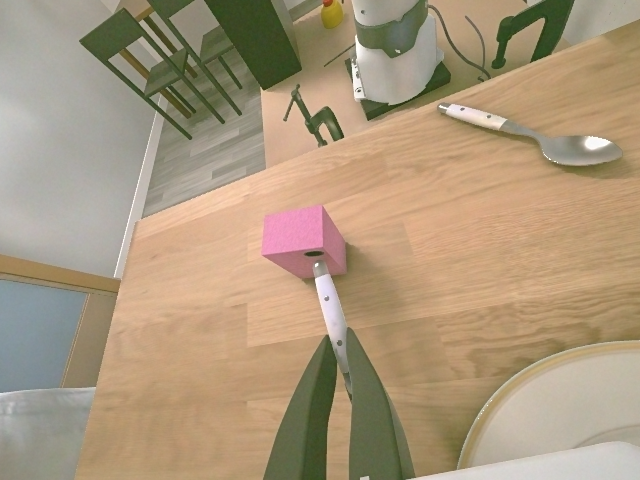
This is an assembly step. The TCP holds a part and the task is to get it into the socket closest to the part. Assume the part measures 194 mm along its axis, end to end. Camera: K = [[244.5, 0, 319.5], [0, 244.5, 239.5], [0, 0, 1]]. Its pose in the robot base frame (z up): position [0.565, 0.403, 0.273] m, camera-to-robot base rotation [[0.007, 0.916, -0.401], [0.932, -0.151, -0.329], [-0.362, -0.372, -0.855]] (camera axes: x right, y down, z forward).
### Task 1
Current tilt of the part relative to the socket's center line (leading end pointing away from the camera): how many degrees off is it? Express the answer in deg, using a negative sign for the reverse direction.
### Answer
1
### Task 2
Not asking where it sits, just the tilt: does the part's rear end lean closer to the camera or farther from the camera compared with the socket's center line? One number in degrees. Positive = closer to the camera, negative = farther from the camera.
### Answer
1
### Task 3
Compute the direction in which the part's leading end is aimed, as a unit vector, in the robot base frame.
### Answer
[-0.96, -0.26, 0.08]
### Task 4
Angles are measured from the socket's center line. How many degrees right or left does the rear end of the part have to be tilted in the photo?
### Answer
15° left.
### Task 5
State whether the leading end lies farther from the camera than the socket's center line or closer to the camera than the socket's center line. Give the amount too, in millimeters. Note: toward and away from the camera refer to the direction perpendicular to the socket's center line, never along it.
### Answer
Can't tell exactly from this view: somewhere between 0 mm and 10 mm farther. I'd look again from closer, or from another side.
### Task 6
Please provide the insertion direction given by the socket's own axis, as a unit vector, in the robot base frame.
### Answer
[-1.00, 0.00, 0.00]
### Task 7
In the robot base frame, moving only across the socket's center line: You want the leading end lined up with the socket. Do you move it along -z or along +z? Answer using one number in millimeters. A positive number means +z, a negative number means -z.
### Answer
3
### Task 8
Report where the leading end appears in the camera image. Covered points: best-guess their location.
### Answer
(317, 260)
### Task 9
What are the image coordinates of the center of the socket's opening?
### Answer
(313, 253)
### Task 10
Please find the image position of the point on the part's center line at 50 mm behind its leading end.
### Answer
(335, 319)
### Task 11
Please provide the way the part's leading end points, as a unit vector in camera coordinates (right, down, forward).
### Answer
[-0.27, -0.87, 0.41]
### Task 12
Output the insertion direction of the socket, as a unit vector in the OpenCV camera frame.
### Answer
[-0.01, -0.92, 0.40]
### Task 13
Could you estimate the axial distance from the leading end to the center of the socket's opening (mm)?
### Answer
5 mm
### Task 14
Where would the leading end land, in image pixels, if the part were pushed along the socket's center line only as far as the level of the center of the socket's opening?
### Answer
(317, 254)
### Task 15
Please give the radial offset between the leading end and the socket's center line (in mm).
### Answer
4 mm
